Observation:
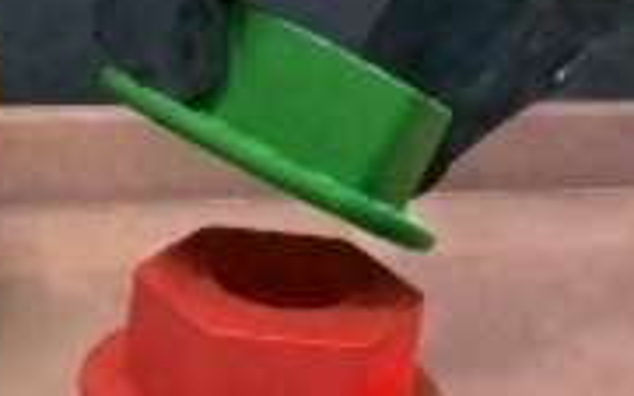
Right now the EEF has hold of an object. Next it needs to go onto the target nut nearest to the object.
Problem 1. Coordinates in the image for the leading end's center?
(263, 171)

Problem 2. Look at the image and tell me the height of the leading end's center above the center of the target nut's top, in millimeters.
8 mm

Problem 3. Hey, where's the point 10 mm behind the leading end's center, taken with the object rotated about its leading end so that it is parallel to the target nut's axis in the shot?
(278, 69)

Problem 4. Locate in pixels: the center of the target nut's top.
(282, 277)

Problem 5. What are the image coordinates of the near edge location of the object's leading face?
(280, 190)

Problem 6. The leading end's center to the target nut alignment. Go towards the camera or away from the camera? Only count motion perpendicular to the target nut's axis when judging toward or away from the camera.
towards

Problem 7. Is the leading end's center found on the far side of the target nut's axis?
yes

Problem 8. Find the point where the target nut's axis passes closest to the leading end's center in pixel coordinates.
(295, 193)

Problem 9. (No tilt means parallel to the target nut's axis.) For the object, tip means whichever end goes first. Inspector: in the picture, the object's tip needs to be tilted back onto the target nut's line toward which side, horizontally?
Right

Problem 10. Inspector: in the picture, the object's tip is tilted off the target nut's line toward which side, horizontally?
Left

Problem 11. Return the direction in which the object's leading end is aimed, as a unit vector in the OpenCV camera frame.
[-0.46, 0.88, -0.04]

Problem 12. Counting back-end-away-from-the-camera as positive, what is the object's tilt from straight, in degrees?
18 degrees

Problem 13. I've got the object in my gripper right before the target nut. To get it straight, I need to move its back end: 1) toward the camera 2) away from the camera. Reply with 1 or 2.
1

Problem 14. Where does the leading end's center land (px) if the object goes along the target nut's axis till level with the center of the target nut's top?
(251, 254)
